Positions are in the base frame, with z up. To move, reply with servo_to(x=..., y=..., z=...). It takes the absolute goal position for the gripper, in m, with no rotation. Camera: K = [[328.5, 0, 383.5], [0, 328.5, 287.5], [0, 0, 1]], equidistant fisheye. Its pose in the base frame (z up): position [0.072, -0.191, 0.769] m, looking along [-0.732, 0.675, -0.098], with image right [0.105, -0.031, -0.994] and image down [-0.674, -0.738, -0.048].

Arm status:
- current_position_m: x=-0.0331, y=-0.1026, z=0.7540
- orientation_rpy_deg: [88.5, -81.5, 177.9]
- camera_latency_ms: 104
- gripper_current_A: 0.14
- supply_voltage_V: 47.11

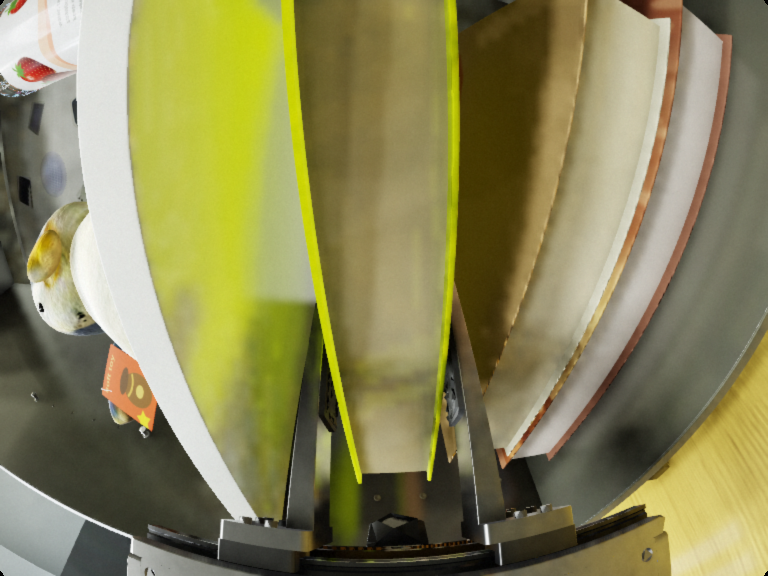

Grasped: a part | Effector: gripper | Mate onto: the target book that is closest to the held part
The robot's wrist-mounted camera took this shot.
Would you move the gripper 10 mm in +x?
servo_to(x=-0.0231, y=-0.1026, z=0.7540)
